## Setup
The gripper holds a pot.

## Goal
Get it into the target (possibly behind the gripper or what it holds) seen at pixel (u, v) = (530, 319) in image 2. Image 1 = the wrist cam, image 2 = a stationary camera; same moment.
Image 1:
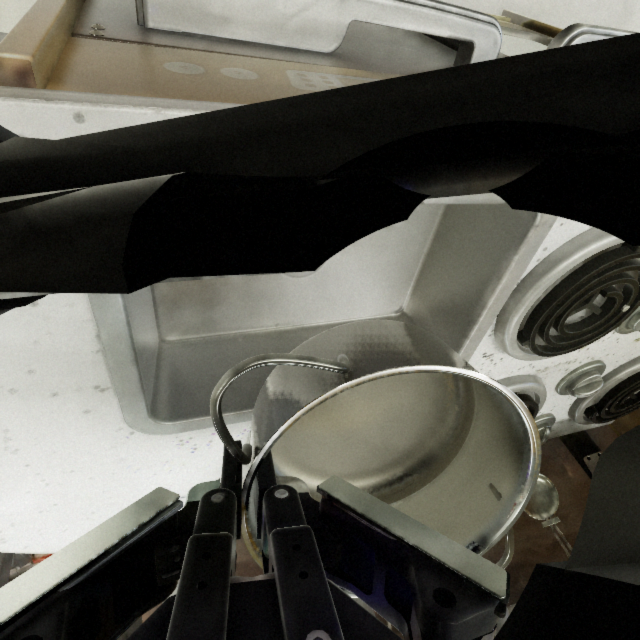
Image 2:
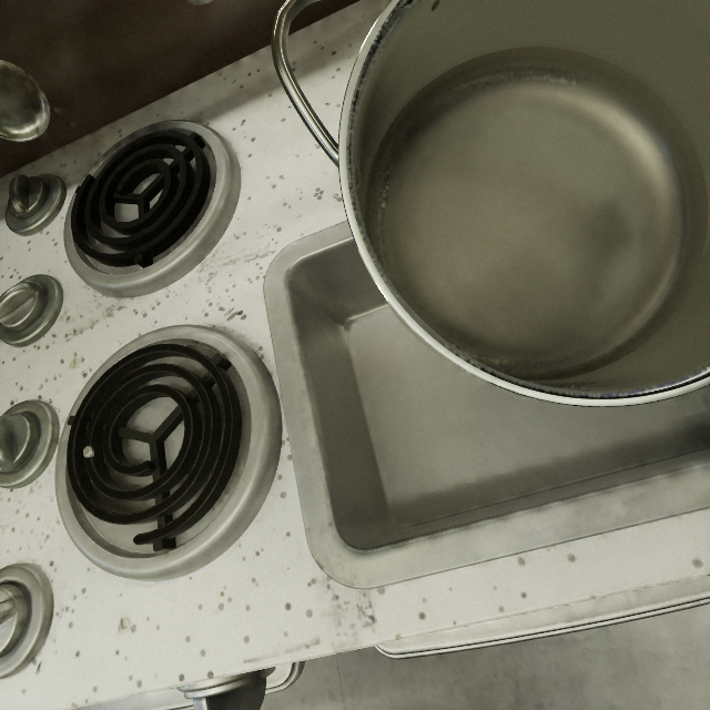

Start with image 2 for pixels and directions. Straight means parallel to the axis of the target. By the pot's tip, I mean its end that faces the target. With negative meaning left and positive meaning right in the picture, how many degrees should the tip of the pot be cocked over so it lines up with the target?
17°

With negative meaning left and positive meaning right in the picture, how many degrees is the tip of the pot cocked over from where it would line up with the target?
-17°

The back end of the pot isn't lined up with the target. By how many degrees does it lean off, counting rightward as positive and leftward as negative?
+17°

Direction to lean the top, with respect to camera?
Away from the camera.

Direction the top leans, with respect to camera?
Toward the camera.

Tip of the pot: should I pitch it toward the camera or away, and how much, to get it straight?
Toward, 15°

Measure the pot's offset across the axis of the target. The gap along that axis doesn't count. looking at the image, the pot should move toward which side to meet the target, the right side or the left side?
the right side

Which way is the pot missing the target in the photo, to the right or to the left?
It's missing it to the left.

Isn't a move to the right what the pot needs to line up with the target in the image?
Yes

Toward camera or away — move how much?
15.6 mm toward the camera.

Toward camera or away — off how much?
15.6 mm away from the camera.

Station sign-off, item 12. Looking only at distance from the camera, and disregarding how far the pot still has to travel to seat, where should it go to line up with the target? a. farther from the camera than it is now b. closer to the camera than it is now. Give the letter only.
b
